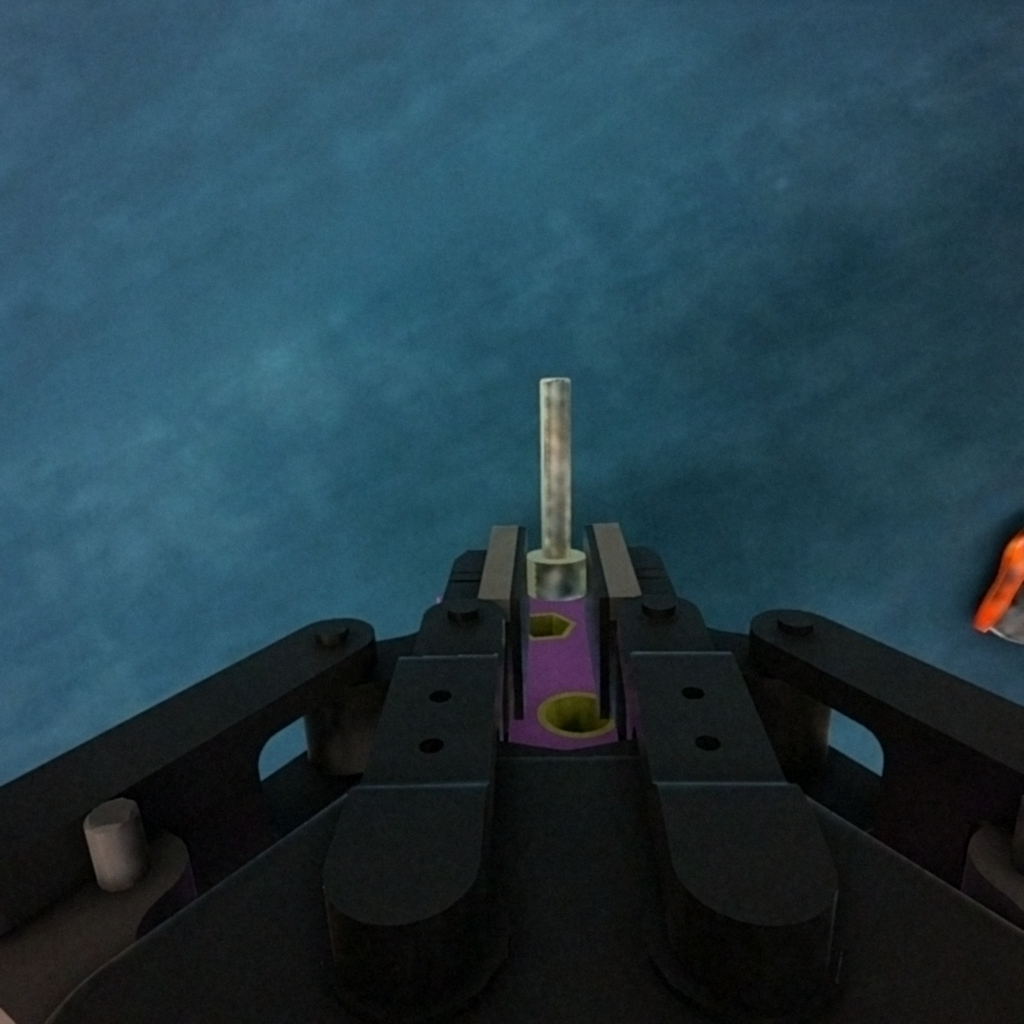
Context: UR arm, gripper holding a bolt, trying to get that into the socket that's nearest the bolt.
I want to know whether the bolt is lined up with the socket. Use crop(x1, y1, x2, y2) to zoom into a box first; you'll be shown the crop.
crop(260, 320, 760, 820)
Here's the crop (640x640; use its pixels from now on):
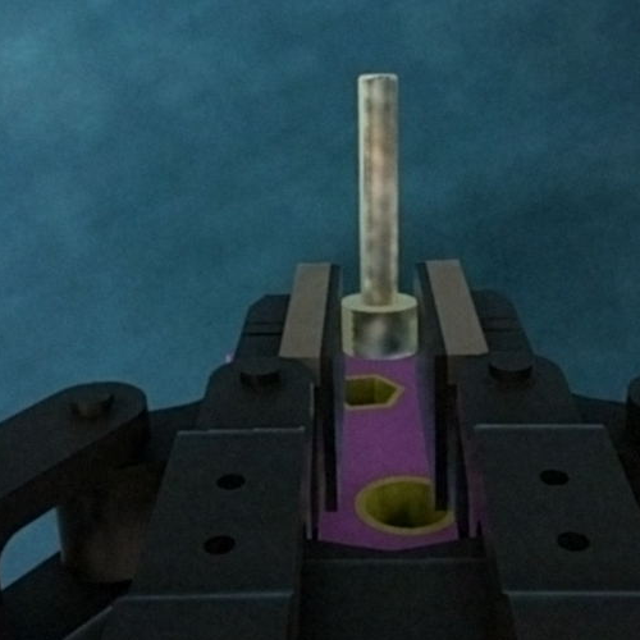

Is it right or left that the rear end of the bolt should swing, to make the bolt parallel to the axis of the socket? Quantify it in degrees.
0 degrees

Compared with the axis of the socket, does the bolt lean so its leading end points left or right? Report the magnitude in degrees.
0 degrees

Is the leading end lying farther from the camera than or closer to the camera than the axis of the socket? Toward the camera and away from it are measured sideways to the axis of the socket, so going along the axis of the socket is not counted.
closer

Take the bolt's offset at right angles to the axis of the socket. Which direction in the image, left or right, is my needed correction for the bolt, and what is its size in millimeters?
Right, 4.5 mm

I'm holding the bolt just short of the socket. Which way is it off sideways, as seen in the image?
Left.

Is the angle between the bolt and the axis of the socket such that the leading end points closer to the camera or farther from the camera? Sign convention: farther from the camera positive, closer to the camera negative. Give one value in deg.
-6
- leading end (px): [379, 348]
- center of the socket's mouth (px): [407, 504]
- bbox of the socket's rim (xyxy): [364, 481, 450, 528]
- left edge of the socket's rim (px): [364, 503]
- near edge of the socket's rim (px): [407, 528]
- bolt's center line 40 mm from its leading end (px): [377, 87]
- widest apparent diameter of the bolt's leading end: 77 px
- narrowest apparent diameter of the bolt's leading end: 23 px
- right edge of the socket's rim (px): [450, 504]
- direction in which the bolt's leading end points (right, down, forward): [0.02, 0.98, 0.20]
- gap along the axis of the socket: 30.8 mm
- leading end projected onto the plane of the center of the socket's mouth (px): [380, 521]
